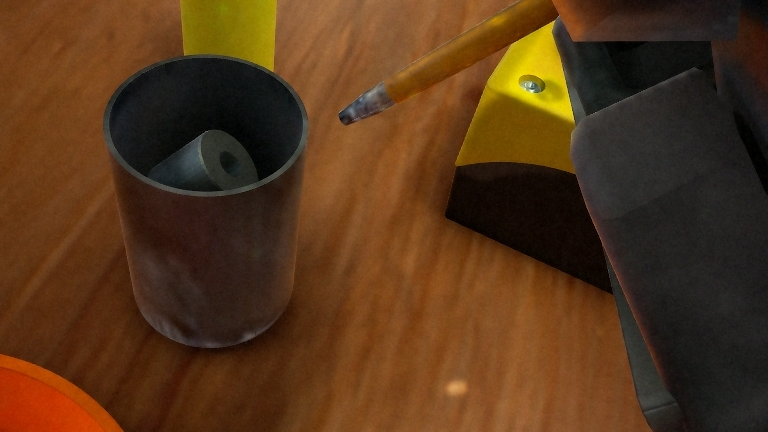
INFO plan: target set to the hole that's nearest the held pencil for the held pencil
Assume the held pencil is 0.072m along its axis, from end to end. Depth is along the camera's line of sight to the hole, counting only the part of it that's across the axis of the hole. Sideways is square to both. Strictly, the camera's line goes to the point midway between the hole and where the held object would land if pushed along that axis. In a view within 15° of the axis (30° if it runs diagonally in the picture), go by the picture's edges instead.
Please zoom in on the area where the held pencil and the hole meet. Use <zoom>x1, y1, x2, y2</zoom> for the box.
<zoom>100, 0, 460, 360</zoom>
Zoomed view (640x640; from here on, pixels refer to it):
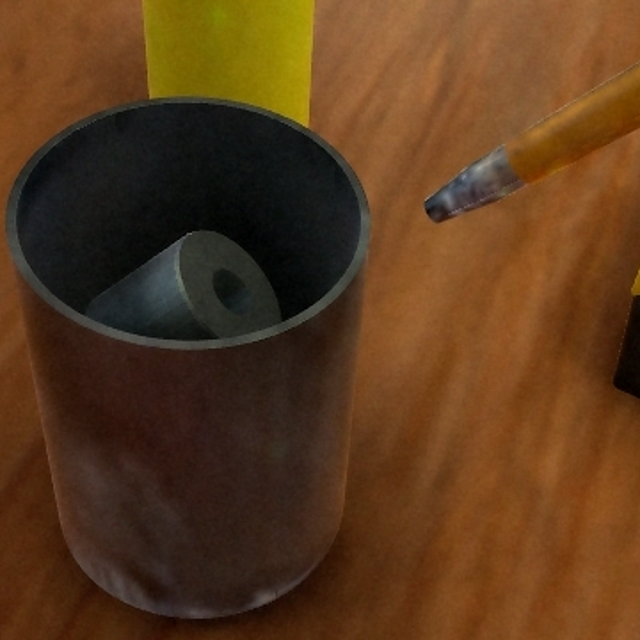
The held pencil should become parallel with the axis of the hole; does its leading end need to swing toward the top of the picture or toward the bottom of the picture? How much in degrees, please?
2 degrees down
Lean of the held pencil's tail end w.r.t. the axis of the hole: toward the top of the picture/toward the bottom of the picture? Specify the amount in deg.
2 degrees down
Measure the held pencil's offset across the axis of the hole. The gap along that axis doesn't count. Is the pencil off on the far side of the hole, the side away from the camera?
No
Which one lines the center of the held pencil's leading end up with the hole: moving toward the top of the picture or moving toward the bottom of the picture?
Up
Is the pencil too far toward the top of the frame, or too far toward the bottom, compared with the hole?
Too far toward the bottom
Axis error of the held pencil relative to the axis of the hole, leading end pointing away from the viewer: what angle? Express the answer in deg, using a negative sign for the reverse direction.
+3
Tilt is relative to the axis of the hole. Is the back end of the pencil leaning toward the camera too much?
Yes
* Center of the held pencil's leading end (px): (432, 211)
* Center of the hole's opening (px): (232, 292)
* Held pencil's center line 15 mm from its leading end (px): (535, 153)
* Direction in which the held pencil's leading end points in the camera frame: [-0.80, 0.38, 0.47]
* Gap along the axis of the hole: 32 mm
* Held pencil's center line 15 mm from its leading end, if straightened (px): (534, 147)
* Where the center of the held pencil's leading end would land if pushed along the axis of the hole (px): (239, 333)
